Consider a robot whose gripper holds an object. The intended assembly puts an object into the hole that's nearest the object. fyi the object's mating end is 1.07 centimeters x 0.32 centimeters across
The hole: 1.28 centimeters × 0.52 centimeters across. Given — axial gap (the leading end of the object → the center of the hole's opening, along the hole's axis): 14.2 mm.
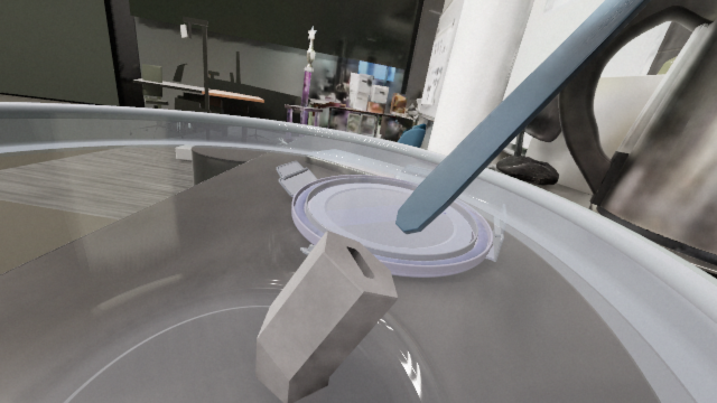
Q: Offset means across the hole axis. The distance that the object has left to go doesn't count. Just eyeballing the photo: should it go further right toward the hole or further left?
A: It should go further left.
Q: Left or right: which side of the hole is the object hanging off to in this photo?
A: right
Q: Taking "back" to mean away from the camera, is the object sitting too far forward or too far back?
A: too far back
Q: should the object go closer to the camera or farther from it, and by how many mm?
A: closer to the camera, 2.6 mm
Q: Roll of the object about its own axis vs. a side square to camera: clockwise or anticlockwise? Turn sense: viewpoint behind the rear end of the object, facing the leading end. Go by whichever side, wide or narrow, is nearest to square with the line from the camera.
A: Clockwise
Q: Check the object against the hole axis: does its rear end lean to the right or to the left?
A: Right
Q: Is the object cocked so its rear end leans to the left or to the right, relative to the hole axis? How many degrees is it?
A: Right, 5°
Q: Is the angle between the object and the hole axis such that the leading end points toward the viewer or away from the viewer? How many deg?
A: Toward, 8°
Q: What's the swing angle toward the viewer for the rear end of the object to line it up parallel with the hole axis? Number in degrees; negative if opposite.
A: 8
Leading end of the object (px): (400, 229)
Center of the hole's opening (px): (361, 262)
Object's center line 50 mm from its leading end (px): (532, 95)
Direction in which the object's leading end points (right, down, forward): [-0.69, 0.72, 0.09]
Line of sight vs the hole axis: 68°
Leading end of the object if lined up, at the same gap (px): (391, 224)
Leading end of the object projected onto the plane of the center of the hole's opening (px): (370, 266)
